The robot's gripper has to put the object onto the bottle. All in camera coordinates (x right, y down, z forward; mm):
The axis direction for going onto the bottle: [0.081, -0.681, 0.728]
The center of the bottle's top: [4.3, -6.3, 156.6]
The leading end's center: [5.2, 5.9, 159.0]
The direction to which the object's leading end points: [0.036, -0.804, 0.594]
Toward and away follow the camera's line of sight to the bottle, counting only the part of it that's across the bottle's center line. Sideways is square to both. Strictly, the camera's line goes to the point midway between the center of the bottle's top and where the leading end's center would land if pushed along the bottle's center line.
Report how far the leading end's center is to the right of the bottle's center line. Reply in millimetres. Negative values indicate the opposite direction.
1.9
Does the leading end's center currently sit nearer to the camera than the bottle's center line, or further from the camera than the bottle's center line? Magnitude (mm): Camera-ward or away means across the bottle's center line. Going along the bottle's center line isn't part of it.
10.5 mm further
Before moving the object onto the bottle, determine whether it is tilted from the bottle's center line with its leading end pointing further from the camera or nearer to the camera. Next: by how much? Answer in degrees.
10 degrees nearer
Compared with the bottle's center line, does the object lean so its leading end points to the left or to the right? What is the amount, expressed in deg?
3 degrees left
